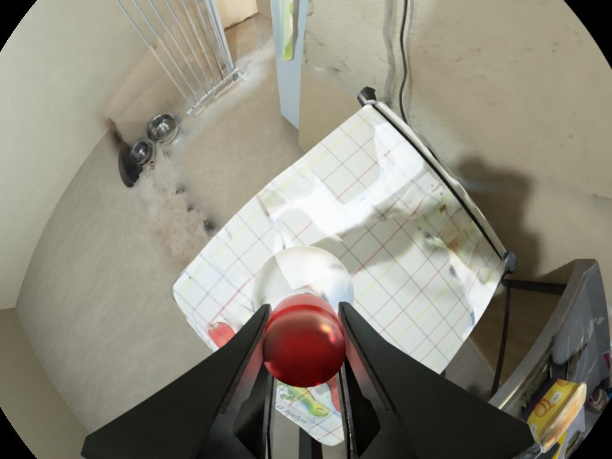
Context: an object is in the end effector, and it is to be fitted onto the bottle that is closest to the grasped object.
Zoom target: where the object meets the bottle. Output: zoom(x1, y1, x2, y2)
zoom(250, 240, 380, 370)
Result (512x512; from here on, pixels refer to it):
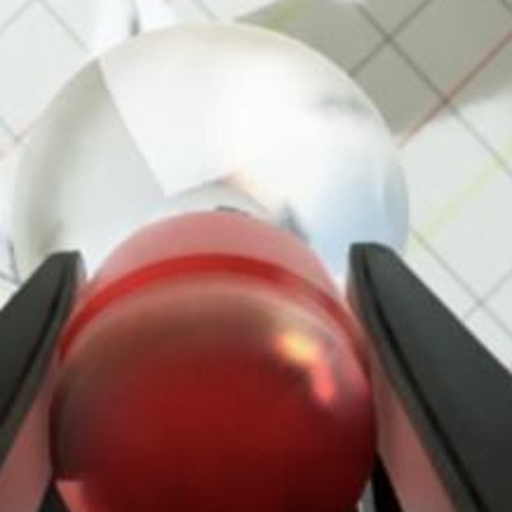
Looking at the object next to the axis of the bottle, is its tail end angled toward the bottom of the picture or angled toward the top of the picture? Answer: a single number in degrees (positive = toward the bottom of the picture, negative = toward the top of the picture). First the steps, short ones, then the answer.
Leading end at (213, 337)
30 mm back along its center line: (213, 456)
If it were straight, that would be at (213, 458)
The difference has a component of 2.2 px toward the top of the picture
At about 11.7 px/mm, that's 2.2 / 11.7 = 0.2 mm
Its tail end leans asin(0.2 / 30) = 0° that way
Final answer: 0
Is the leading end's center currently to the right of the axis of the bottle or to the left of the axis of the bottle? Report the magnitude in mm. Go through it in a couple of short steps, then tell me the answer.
Leading end at (213, 337), bottle at (210, 287)
Gap along the axis ≈ 26.5 mm
Pushed straight on, it lands at (213, 275)
Its miss has a component of 2.3 px to the right
Scale that way ≈ 7.63 px/mm
Offset = 2.3 / 7.63 = 0.3 mm
Final answer: Right, 0.3 mm
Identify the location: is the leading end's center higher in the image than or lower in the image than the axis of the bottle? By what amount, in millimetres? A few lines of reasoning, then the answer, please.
Leading end at (213, 337), bottle at (210, 287)
Gap along the axis ≈ 26.5 mm
Pushed straight on, it lands at (213, 275)
Its miss has a component of 11.8 px toward the top of the picture
Scale that way ≈ 7.27 px/mm
Offset = 11.8 / 7.27 = 1.6 mm
Final answer: Higher, 1.6 mm
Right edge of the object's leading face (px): (347, 335)
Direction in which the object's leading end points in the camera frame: [-0.01, 0.08, 1.00]
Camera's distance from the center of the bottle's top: 12.8 cm
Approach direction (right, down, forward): [-0.01, 0.08, 1.00]
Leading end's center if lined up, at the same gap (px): (210, 351)
